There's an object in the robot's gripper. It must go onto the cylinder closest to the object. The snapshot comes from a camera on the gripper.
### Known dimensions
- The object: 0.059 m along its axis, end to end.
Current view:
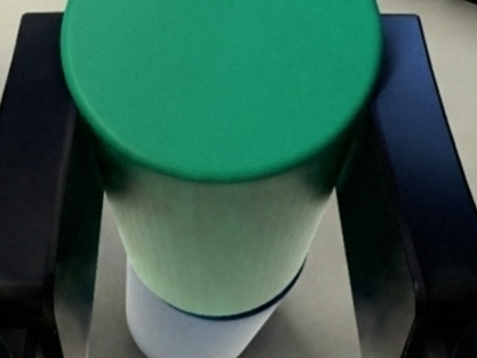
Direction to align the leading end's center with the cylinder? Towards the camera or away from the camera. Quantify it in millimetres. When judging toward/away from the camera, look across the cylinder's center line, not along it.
Away, 0.5 mm

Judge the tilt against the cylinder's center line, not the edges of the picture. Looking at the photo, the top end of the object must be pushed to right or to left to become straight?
right

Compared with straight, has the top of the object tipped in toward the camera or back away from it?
It has tipped 2.4 degrees in toward the camera.

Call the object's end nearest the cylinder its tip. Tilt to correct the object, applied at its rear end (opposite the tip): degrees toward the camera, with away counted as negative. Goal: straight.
-2.4°

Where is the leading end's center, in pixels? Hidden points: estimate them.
(216, 223)

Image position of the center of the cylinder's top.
(219, 228)

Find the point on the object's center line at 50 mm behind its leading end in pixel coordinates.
(219, 75)

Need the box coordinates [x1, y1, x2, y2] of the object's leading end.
[122, 138, 310, 316]

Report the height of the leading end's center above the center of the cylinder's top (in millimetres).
3.1 mm

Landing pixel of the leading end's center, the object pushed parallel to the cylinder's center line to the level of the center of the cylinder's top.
(214, 229)

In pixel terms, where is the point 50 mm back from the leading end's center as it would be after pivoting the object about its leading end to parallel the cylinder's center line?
(265, 69)

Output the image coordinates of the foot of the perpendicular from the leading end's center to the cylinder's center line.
(221, 222)
